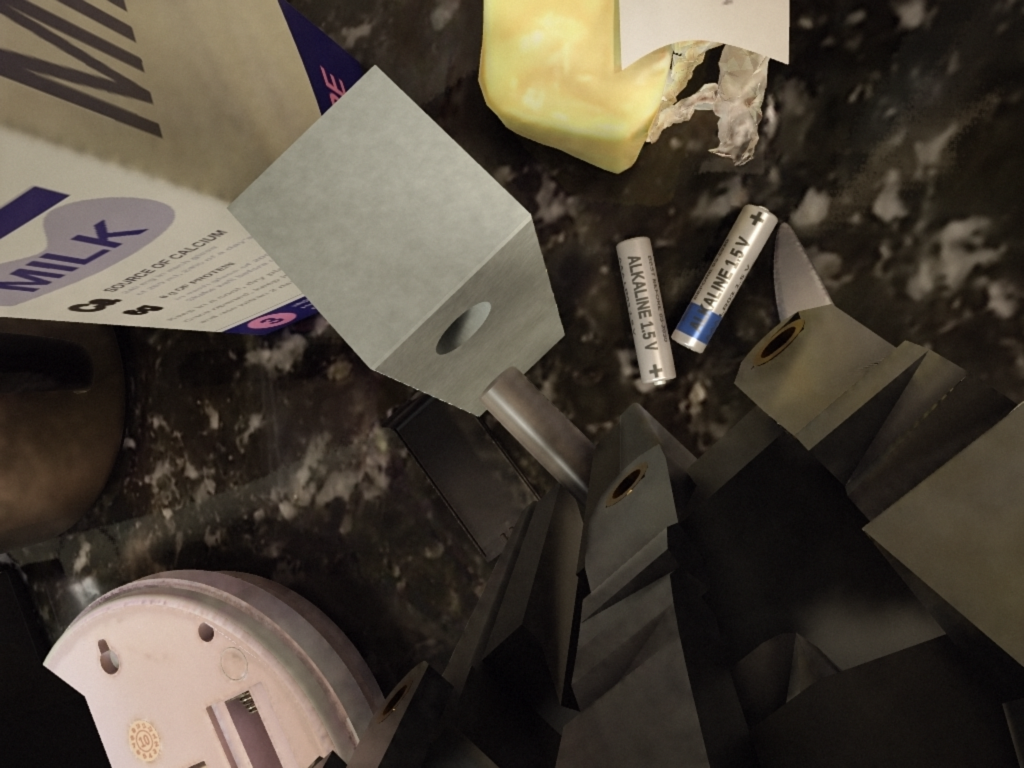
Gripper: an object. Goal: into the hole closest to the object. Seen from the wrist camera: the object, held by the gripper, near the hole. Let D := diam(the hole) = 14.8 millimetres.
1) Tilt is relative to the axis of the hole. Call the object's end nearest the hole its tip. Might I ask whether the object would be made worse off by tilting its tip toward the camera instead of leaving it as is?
Yes
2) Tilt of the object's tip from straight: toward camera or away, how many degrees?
Toward, 5°
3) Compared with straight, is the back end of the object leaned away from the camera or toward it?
Away from the camera
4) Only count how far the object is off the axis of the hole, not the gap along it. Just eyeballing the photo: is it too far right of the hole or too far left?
It's too far left.
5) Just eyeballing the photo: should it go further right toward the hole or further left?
It should go further right.
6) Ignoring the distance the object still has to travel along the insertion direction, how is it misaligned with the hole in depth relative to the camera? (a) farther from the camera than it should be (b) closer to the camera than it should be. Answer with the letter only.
a
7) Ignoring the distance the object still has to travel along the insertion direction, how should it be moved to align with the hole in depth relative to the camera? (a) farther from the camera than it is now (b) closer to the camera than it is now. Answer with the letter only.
b
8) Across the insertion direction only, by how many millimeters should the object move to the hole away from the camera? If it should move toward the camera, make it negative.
-2.8 mm
